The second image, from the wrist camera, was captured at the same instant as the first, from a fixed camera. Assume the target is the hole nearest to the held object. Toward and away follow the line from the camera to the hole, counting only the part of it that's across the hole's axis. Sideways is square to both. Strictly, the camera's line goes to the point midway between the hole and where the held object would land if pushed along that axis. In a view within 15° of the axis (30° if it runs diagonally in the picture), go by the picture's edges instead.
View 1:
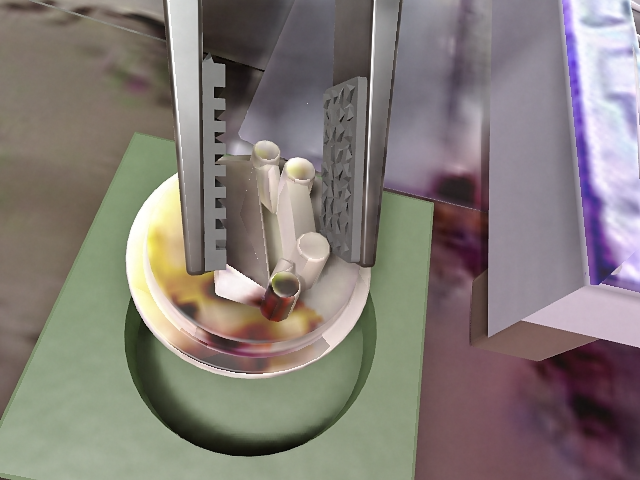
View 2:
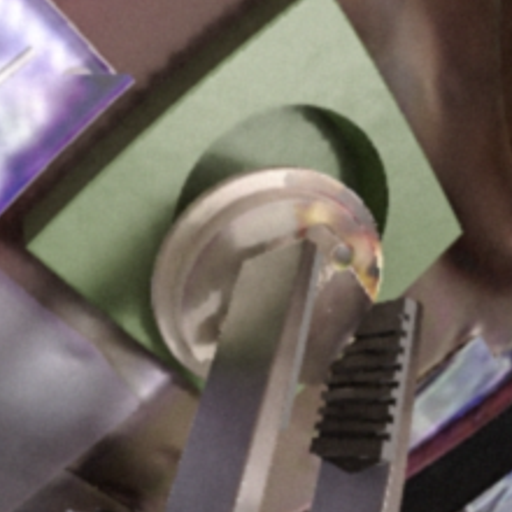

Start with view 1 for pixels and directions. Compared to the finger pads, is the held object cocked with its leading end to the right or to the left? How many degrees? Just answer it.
0 degrees

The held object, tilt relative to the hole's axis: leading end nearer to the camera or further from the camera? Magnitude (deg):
nearer, 3 degrees

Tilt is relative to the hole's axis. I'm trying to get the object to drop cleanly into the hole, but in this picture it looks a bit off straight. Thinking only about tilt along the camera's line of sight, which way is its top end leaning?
Away from the camera

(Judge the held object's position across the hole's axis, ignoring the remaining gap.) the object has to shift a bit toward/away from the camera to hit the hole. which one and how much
toward, 16 mm

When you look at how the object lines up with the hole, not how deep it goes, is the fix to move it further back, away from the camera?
No

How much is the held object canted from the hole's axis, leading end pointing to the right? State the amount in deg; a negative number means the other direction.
-5

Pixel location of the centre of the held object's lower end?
(254, 259)

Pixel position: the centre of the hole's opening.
(256, 319)

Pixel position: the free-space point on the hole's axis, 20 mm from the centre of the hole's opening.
(258, 296)

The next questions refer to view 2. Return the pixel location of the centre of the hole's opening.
(289, 226)

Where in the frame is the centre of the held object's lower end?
(270, 281)

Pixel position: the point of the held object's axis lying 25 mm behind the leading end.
(304, 324)

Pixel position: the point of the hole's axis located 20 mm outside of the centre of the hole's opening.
(325, 252)

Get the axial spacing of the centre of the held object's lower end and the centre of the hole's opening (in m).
0.007 m

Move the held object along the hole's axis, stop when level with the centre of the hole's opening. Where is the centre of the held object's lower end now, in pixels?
(259, 271)

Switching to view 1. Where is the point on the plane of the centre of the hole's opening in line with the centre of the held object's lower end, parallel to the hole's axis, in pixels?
(253, 268)
